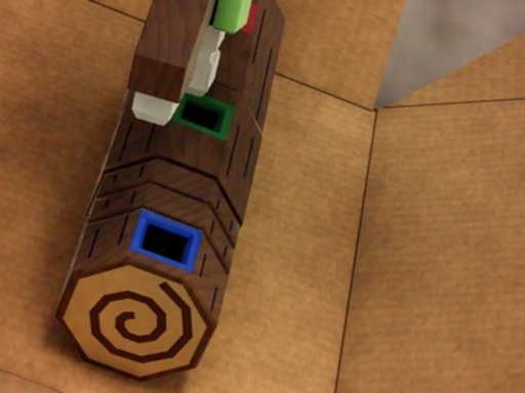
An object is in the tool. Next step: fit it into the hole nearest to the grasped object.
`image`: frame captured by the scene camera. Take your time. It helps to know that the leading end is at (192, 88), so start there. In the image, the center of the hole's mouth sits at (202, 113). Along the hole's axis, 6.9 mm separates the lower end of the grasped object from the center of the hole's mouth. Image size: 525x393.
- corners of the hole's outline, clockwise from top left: (186, 94), (224, 109), (218, 131), (179, 116)
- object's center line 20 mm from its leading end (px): (203, 37)
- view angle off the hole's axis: 56 degrees
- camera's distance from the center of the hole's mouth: 62.7 cm
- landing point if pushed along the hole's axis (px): (185, 104)
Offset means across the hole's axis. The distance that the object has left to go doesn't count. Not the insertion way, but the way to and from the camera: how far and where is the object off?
1.0 mm too far from the camera
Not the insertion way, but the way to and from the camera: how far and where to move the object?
1.0 mm closer to the camera
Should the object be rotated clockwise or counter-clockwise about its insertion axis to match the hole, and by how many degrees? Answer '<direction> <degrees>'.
counter-clockwise 6
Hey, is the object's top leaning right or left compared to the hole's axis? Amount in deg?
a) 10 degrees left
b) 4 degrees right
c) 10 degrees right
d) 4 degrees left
a
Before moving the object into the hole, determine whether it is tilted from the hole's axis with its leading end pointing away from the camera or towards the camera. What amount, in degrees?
7 degrees towards
